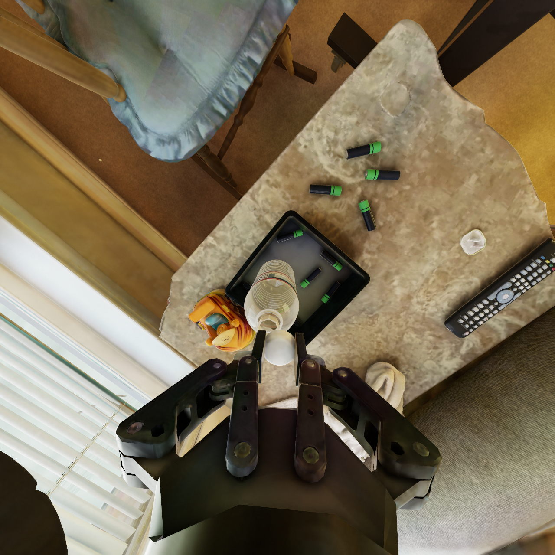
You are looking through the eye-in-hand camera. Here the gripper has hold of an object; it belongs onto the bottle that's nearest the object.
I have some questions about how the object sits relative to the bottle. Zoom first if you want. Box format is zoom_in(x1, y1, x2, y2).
zoom_in(220, 290, 320, 390)
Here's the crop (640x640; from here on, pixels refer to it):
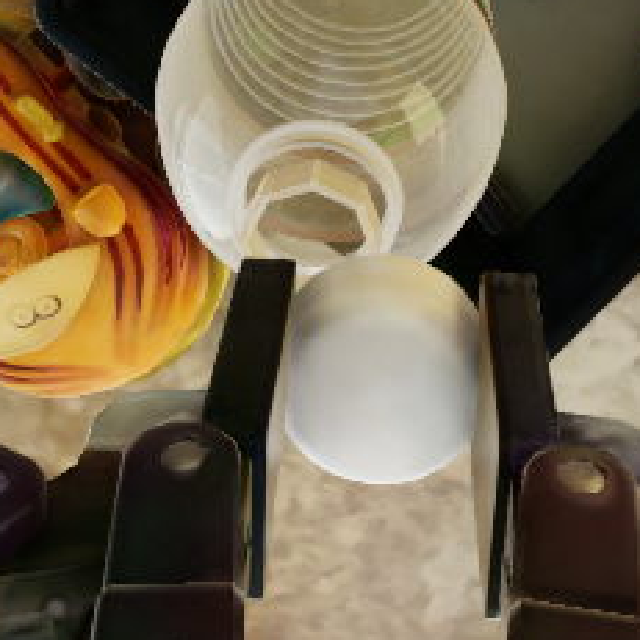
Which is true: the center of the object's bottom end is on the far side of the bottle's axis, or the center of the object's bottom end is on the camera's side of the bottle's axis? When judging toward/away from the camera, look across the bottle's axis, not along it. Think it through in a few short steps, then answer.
Leading end at [381, 348], bottle at [308, 246]
Gap along the axis ≈ 30.9 mm
Pushed straight on, it lands at [387, 231]
Its miss has a component of 23.8 px towards the camera
Scale that way ≈ 6.0 px/mm
Offset = 23.8 / 6.0 = 4.0 mm
So: camera's side
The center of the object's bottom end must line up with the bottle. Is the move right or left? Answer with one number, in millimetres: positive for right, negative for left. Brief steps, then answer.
Leading end at [381, 348], bottle at [308, 246]
Gap along the axis ≈ 30.9 mm
Pushed straight on, it lands at [387, 231]
Its miss has a component of 77.1 px right
Scale that way ≈ 6.65 px/mm
Offset = 77.1 / 6.65 = 11.6 mm
So: -11.6
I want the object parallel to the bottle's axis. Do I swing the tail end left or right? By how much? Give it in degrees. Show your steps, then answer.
Leading end at [381, 348]
10 mm back along its center line: [380, 392]
If it were straight, that would be at [379, 394]
The difference has a component of 0.5 px right
At about 8.19 px/mm, that's 0.5 / 8.19 = 0.1 mm
Its tail end leans asin(0.1 / 10) = 1° that way, so its leading end points left
So: 1° left
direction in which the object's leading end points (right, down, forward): [0.03, -0.25, 0.97]
